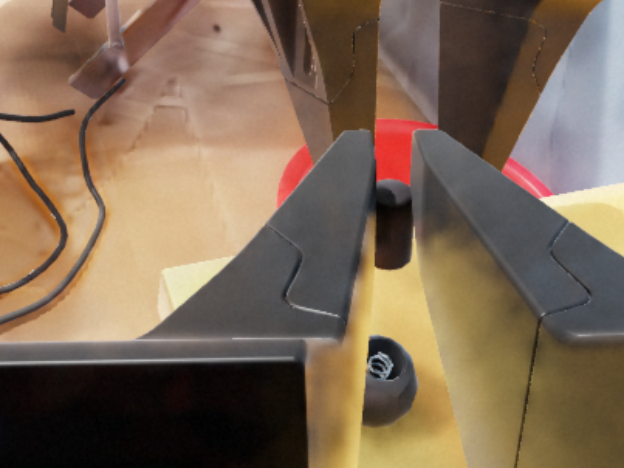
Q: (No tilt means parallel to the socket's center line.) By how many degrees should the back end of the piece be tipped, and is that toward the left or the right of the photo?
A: 13.7°, toward the right.

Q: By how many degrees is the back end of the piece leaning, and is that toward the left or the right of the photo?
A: 13.7°, toward the left.

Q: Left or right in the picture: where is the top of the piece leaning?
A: Left

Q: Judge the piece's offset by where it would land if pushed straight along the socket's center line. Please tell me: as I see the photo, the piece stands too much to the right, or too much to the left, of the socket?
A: Too much to the left

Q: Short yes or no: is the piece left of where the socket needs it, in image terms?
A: Yes

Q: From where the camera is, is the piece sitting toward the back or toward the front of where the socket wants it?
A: front

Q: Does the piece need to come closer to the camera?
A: No.

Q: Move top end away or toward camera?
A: toward

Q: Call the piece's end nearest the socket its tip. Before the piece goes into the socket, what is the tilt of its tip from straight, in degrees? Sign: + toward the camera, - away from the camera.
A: +3.5°
